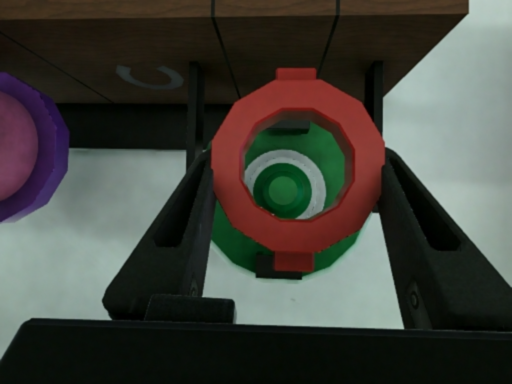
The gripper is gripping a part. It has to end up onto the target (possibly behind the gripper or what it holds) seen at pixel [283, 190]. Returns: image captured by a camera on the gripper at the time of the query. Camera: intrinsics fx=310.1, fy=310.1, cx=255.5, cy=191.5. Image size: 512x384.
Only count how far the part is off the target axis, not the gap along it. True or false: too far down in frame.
False
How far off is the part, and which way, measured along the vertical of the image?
7.4 mm toward the top
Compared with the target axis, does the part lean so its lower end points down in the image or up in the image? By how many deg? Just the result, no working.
0°
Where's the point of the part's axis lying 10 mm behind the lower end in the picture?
(295, 165)
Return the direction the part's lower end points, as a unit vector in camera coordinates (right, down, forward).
[0.06, 0.05, 1.00]
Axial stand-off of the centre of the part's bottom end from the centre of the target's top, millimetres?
Hard to tell from nearly end-on: probably 20 to 36 mm. A look from the side would settle it.
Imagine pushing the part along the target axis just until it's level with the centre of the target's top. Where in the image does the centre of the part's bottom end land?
(290, 175)
